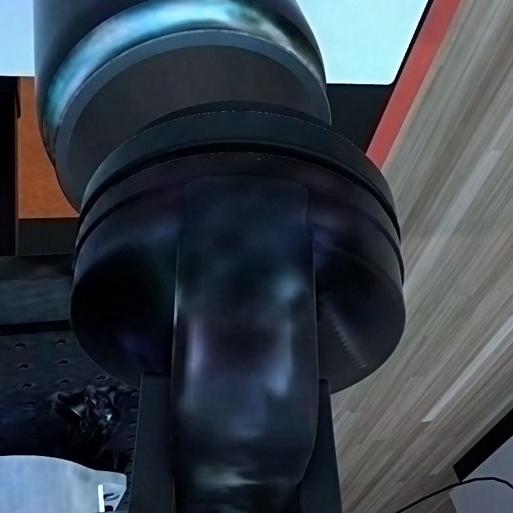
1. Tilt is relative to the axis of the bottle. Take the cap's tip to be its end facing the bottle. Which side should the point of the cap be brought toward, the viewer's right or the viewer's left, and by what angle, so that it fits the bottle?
The viewer's left, 13°

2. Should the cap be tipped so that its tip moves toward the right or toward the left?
Its tip should move toward the left.

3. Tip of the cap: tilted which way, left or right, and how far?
13° to the right

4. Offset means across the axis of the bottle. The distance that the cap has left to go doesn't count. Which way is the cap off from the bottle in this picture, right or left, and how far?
Right, 6.6 mm

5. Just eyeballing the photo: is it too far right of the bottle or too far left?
It's too far right.

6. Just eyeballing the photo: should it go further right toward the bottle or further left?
It should go further left.
